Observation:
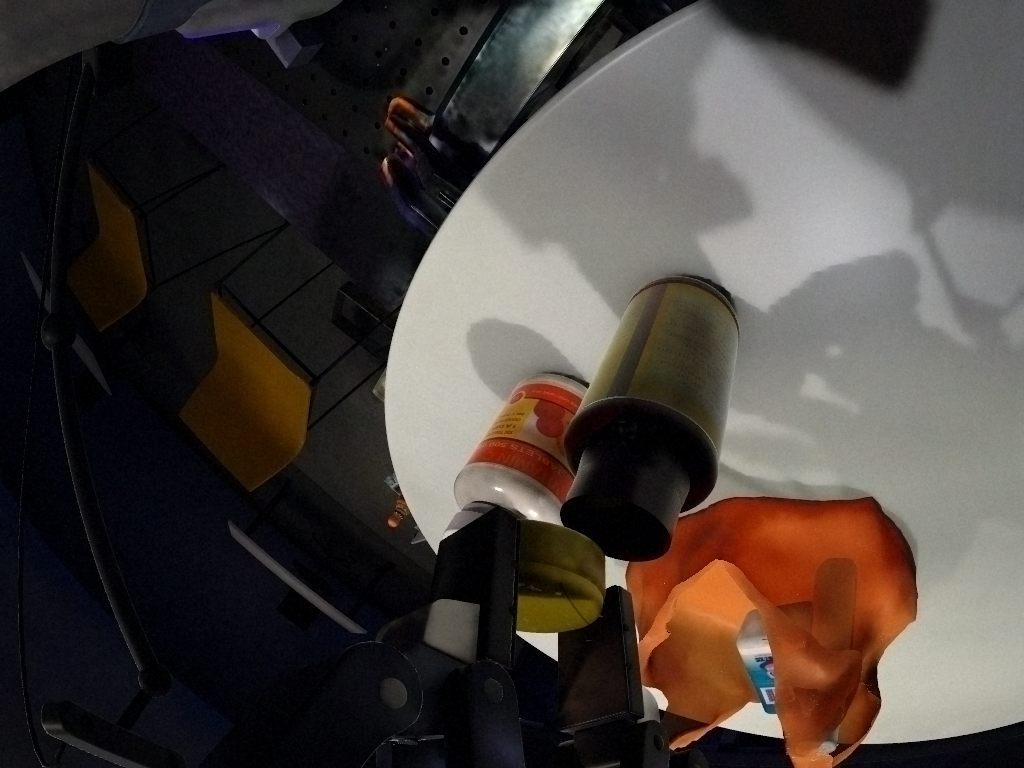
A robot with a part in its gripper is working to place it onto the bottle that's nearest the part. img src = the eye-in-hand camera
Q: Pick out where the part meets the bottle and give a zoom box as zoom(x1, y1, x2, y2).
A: zoom(400, 290, 780, 670)
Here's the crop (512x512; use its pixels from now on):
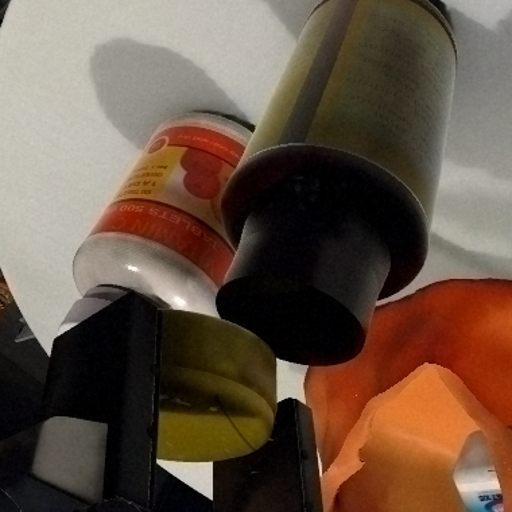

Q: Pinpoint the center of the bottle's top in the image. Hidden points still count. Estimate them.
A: [288, 324]

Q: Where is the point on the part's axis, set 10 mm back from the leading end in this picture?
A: [168, 406]

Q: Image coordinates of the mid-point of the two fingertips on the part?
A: [192, 372]

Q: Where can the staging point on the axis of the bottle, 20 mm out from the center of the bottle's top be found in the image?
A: [255, 407]

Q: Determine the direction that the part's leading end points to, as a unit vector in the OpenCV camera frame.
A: [0.15, -0.67, 0.73]

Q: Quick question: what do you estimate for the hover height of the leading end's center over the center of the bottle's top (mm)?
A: 16.9

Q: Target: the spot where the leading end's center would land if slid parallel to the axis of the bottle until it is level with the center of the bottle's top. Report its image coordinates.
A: [208, 295]

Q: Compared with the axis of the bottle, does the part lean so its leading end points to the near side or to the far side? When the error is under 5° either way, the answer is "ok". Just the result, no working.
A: ok

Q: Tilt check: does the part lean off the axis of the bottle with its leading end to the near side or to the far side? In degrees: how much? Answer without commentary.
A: 3° to the far side

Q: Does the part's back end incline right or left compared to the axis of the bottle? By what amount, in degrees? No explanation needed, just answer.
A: 16° right

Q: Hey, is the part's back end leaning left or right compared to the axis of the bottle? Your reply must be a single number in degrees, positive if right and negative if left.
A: 16
